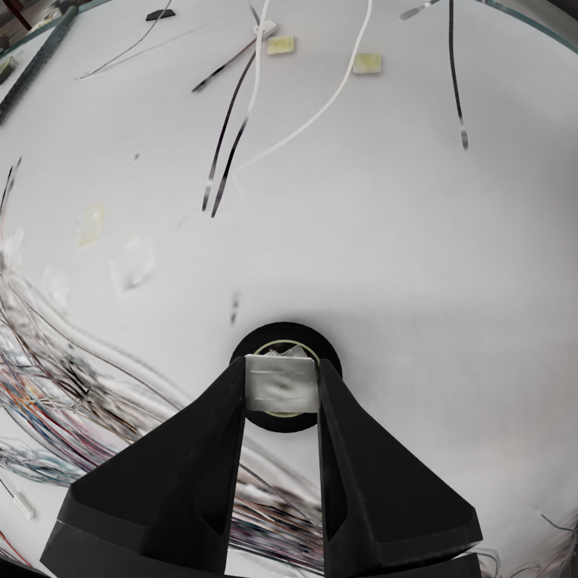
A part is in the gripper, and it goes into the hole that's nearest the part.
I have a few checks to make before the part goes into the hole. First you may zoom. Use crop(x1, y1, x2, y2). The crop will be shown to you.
crop(250, 280, 400, 430)
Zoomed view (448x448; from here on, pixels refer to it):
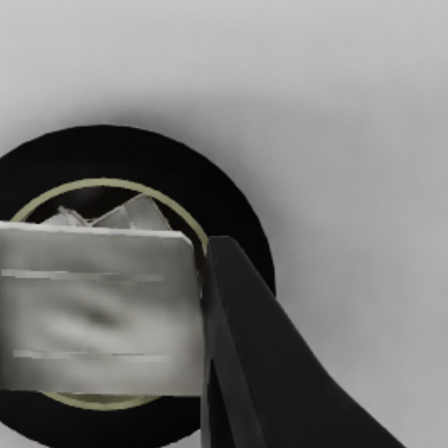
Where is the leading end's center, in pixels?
(98, 302)
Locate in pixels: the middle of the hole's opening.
(103, 297)
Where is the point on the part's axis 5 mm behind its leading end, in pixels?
(96, 309)
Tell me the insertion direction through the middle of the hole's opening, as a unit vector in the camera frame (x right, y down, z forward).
[0.03, 0.11, 0.99]
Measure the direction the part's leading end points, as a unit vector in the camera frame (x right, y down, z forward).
[0.02, 0.15, 0.99]
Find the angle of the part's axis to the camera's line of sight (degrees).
10
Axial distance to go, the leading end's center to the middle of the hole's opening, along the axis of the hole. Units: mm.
Unclear when looking along the axis: about 17 to 32 mm. A look from the side would help.
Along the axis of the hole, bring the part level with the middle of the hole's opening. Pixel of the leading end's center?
(106, 266)
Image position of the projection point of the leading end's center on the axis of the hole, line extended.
(93, 341)
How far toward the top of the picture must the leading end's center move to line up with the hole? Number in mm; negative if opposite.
-5
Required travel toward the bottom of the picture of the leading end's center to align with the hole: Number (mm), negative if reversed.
+5
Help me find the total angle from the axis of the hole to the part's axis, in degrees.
2
